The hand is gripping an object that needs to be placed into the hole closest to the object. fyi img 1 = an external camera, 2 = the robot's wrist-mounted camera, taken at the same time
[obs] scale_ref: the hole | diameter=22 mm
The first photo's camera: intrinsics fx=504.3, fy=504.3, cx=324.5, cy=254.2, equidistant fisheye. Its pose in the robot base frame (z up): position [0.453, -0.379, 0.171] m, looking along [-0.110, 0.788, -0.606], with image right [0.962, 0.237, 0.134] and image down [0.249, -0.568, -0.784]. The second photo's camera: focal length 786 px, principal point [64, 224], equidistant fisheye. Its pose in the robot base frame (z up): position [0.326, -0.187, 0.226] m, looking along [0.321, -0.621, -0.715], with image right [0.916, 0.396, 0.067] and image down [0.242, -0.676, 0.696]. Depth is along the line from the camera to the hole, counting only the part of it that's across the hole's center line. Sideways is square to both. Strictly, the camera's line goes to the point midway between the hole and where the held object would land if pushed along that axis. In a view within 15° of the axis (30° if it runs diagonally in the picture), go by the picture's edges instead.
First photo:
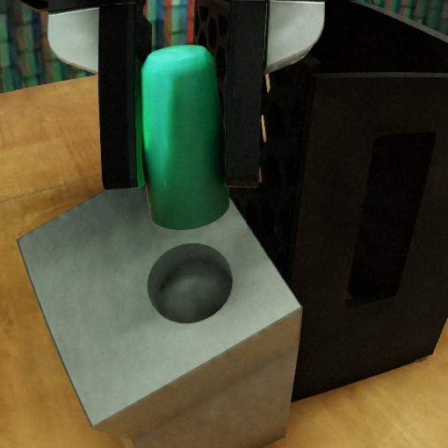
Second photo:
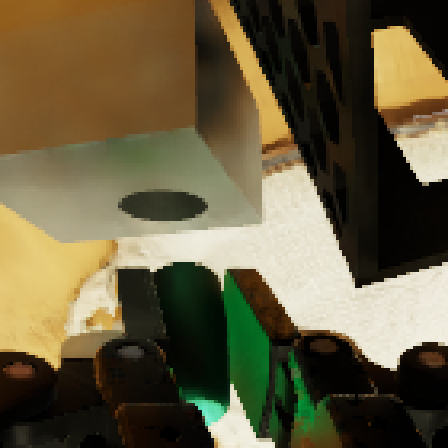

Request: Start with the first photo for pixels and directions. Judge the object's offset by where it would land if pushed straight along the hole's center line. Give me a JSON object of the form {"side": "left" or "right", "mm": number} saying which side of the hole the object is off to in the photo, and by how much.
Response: {"side": "right", "mm": 7}
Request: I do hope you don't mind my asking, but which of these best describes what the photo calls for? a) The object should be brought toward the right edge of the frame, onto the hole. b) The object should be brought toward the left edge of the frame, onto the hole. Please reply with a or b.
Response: b
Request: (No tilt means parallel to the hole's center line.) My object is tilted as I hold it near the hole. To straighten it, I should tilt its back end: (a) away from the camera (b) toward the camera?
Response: b
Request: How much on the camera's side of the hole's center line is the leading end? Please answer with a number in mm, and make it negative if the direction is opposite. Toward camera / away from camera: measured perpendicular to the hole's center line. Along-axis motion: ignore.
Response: -7
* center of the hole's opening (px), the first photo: [189, 282]
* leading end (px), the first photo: [189, 205]
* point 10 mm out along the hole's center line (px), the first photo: [181, 266]
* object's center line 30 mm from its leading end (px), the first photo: [171, 74]
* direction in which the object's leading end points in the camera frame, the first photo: [-0.02, 0.78, 0.63]
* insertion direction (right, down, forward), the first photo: [-0.07, 0.42, 0.91]
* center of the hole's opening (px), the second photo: [163, 206]
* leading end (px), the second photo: [182, 287]
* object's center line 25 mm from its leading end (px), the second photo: [187, 378]
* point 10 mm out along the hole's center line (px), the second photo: [162, 245]
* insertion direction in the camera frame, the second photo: [0.06, -0.94, 0.33]
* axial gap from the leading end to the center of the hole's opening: 23 mm
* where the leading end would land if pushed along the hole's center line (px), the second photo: [183, 195]
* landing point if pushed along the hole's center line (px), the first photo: [204, 250]
